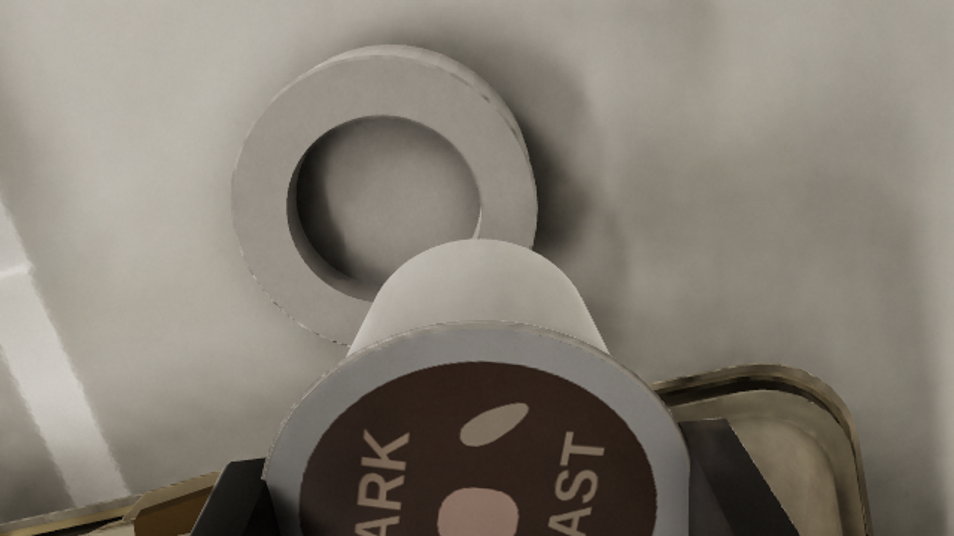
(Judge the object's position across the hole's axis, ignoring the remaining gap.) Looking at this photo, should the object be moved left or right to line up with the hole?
It should be moved left.
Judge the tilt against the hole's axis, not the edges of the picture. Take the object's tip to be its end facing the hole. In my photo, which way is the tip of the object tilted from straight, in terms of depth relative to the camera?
Toward the camera
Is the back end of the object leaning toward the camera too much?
No
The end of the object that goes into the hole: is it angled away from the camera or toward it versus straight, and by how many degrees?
Toward the camera, 5°
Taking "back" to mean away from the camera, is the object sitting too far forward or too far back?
too far back
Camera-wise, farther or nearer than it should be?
Farther
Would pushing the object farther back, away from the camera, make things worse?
Yes
